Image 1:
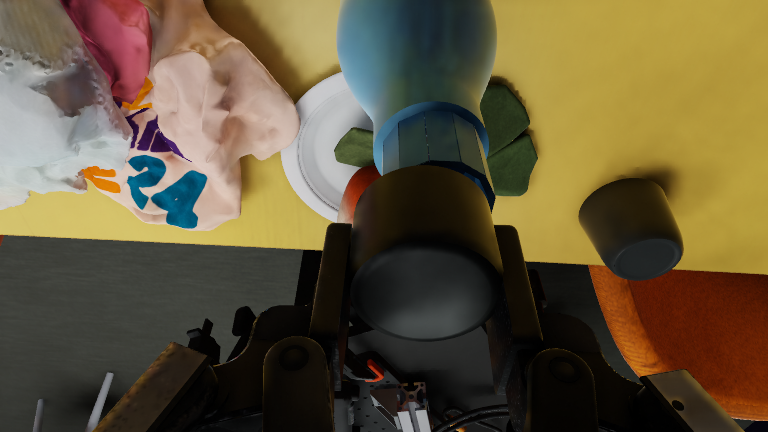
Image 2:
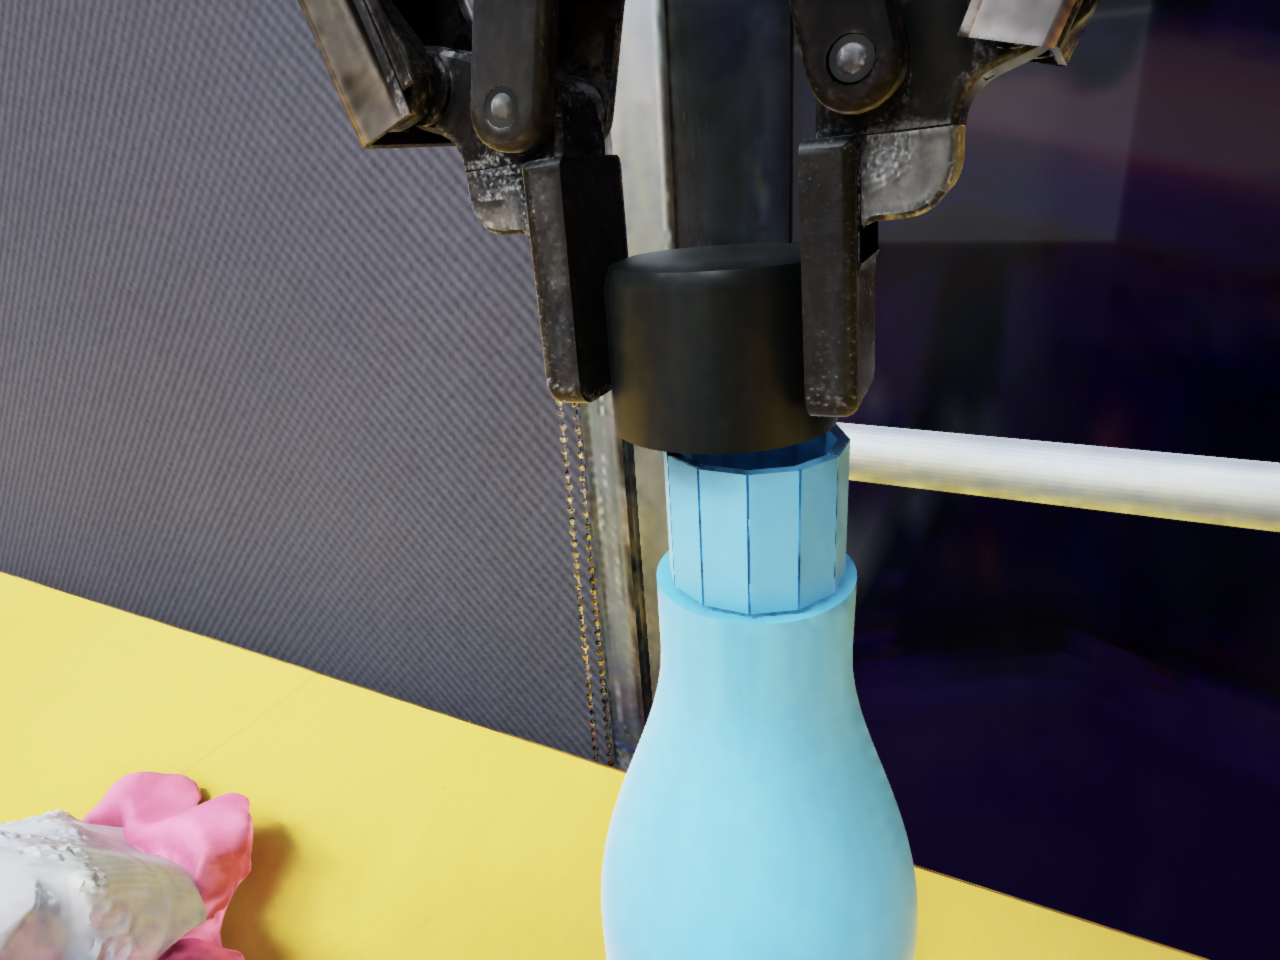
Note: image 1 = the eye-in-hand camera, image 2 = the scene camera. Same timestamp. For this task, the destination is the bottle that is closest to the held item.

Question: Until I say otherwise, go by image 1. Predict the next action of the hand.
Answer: Tilt the held item's rear end 3° to the far side, pivoting on its leading end. Move the held item 4.8 mm right and 1.6 mm to the near side. Then slide it straight on.
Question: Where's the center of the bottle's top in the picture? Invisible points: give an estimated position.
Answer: (437,206)
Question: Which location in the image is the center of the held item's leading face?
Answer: (421,221)
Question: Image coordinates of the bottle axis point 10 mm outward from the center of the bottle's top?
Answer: (440,231)
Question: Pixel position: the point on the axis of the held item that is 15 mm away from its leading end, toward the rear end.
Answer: (422,259)
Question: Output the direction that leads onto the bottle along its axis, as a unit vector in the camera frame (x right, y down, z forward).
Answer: [0.01, -0.67, 0.74]
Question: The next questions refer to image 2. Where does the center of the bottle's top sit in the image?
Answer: (754,438)
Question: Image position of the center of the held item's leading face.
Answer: (724,420)
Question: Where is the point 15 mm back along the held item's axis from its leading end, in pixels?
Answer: (721,333)
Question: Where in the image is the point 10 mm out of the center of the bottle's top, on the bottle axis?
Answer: (753,382)
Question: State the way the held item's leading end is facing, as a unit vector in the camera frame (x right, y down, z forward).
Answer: [0.07, 0.94, 0.33]
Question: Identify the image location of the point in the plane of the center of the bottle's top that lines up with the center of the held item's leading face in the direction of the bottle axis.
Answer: (725,440)
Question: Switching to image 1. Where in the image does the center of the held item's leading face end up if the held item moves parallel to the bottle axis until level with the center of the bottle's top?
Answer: (420,212)
